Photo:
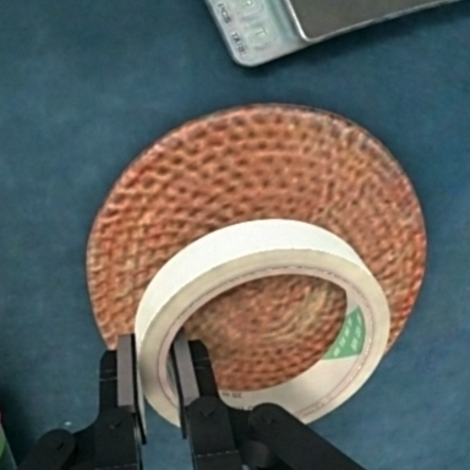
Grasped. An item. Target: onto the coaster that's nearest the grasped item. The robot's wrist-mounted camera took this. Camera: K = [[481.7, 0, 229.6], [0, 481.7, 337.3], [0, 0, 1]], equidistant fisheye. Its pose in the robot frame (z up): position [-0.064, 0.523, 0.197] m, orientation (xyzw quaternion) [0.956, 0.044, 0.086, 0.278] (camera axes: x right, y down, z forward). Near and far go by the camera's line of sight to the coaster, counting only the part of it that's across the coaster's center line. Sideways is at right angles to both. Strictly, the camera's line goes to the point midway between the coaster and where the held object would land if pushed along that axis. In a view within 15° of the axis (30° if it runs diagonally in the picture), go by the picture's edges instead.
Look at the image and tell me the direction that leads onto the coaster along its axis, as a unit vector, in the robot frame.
[0.00, 0.00, -1.00]

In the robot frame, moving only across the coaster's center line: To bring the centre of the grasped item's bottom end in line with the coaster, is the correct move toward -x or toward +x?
+x

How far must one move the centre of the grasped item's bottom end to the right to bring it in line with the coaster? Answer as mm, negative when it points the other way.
11.5

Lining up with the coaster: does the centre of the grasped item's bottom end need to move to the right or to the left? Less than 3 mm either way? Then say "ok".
Right

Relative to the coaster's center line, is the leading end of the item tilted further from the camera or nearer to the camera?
Nearer

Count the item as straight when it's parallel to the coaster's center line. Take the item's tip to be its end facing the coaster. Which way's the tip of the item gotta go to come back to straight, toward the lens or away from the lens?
Away

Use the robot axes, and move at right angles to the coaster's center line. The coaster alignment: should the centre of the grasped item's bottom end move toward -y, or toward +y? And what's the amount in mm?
+y, 6.3 mm

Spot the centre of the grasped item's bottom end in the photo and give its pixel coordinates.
[257, 326]

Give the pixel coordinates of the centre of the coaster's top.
[269, 285]

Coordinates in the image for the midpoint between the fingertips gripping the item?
[154, 361]

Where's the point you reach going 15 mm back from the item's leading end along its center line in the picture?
[266, 351]

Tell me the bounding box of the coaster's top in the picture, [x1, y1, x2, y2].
[91, 105, 427, 418]

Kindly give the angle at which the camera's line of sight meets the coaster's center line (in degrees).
30°

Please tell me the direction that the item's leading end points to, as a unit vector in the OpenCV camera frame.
[-0.19, -0.65, 0.73]

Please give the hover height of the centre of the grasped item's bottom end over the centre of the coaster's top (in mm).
26.1 mm

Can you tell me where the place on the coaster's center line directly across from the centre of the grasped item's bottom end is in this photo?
[283, 314]

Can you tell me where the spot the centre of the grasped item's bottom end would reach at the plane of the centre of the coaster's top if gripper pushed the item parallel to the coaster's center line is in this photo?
[246, 296]

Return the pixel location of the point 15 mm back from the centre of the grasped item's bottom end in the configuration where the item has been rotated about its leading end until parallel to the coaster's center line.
[265, 346]
